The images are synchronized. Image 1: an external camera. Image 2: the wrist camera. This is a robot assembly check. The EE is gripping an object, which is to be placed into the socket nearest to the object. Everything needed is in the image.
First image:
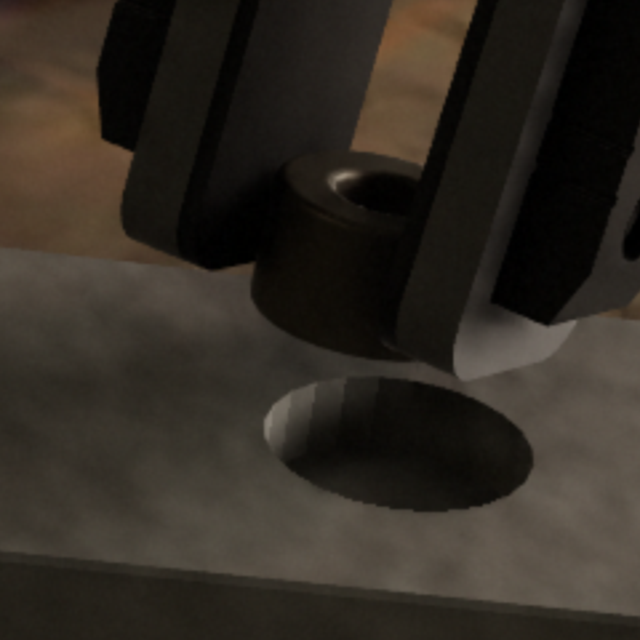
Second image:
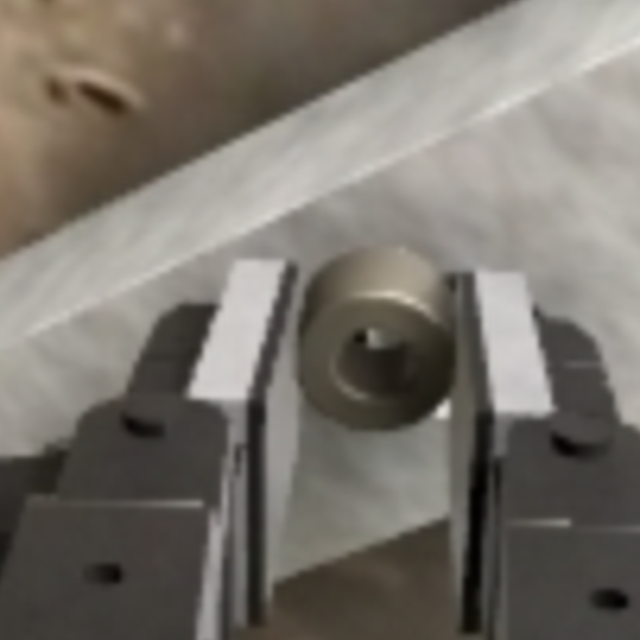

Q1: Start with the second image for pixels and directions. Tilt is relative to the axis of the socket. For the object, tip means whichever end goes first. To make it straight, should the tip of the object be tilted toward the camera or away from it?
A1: The tip should be tilted 6° toward the camera.
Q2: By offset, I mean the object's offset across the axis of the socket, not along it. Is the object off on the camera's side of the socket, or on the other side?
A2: the camera's side
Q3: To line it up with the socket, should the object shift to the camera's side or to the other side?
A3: the other side
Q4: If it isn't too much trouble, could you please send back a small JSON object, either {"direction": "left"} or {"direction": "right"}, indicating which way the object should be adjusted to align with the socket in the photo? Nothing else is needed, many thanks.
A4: {"direction": "right"}
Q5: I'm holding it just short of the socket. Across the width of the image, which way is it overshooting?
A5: To the left.
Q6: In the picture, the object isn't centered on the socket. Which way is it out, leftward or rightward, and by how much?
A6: Leftward, 9.1 mm
